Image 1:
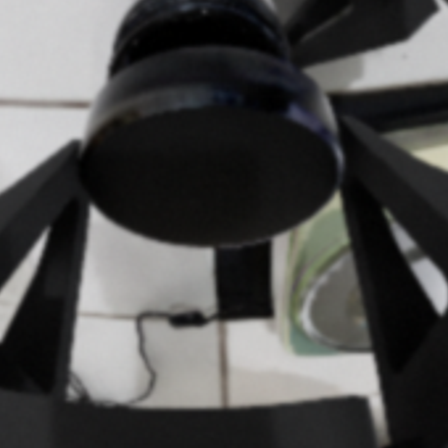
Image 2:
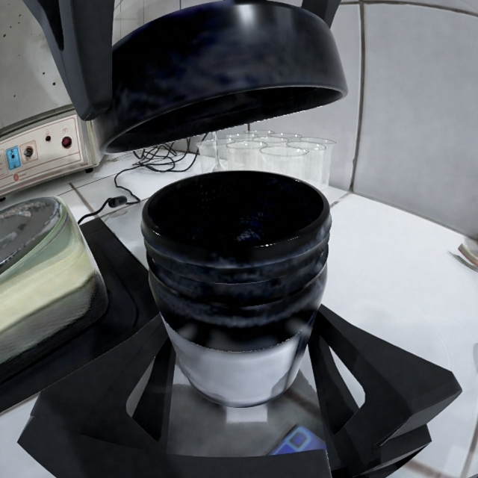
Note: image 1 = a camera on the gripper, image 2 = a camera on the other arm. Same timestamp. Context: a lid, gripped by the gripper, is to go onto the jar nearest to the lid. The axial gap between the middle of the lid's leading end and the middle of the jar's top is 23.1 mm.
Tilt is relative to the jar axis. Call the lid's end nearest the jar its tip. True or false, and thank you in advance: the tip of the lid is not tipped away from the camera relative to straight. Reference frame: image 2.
True
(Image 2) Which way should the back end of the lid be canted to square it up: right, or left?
It should be canted right.
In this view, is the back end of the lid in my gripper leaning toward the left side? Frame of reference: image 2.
Yes
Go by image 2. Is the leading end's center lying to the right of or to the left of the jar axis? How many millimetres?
2.3 mm left
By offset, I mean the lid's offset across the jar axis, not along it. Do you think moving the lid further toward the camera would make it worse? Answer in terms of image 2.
Yes
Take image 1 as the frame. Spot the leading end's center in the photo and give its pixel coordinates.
(210, 139)
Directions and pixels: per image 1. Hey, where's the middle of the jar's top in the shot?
(199, 99)
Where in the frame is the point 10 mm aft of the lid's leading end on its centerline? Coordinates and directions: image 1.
(211, 169)
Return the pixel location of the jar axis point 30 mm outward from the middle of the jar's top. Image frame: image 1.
(196, 157)
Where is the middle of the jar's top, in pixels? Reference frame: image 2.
(234, 195)
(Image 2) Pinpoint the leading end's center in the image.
(223, 120)
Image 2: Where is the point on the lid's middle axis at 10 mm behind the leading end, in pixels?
(215, 85)
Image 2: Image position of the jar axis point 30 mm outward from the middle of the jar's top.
(230, 95)
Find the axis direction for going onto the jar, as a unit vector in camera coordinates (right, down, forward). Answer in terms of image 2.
[0.03, 0.84, 0.53]
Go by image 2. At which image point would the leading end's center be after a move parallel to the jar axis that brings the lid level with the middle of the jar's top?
(227, 199)
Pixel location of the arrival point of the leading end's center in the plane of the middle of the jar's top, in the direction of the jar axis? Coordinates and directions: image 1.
(210, 97)
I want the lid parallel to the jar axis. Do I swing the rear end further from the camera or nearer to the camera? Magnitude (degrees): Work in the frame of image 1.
15 degrees nearer
